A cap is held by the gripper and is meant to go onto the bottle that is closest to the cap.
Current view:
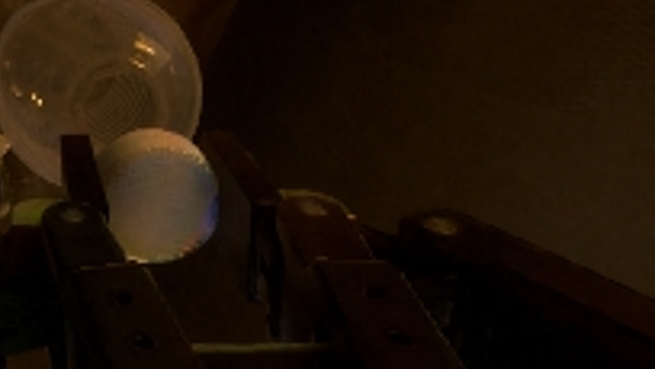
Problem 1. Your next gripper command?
Tilt the cap's tail end 12.6 degrees toward the top of the picture, pivoting on its leading end. Move the cap 3.5 mm left and 15.1 mm toward the top of the picture. Then push it straight on.
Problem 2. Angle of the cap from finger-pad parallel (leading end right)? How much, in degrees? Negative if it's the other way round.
-0.3
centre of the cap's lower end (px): (148, 186)
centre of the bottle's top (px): (123, 113)
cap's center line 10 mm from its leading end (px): (157, 207)
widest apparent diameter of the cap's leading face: 126 px
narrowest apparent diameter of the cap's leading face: 112 px
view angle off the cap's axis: 29.2 degrees
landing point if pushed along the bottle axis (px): (136, 172)
